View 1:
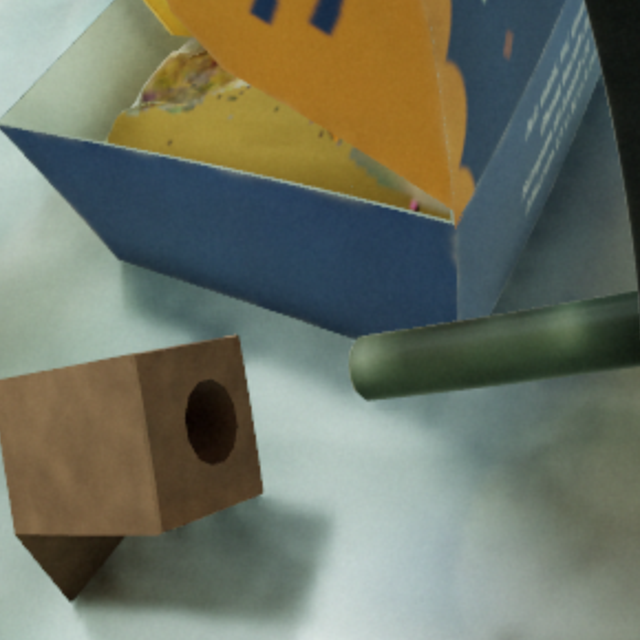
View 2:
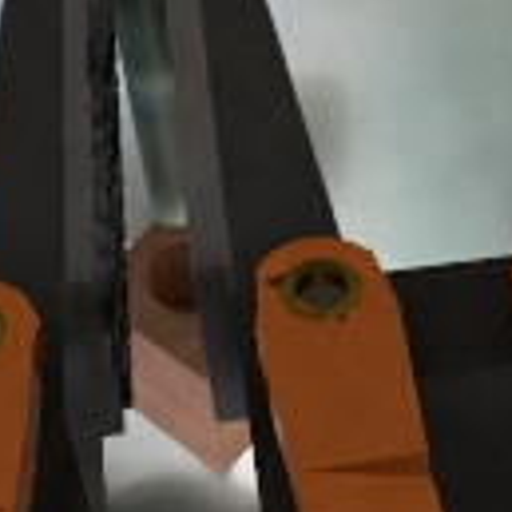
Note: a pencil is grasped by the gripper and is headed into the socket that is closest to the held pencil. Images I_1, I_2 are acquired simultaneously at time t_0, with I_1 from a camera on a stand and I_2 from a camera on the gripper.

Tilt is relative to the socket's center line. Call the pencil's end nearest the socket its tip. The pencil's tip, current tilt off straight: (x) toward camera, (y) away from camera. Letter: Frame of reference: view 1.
x
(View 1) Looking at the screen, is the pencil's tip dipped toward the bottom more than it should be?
No
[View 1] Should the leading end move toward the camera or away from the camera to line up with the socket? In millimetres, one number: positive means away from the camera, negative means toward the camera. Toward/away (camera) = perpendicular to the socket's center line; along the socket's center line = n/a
+5.7
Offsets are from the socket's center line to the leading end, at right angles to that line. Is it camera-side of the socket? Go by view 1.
Yes.
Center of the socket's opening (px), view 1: [212, 422]
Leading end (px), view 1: [359, 369]
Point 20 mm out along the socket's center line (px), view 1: [322, 407]
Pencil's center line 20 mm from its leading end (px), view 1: [504, 349]
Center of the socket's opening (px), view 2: [186, 276]
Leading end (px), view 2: [179, 207]
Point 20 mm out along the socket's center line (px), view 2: [177, 205]
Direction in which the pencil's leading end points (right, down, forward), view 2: [0.09, 0.69, 0.71]
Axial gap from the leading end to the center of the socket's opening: 29.6 mm
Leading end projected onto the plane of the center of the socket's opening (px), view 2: [193, 315]
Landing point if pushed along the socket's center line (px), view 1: [185, 396]
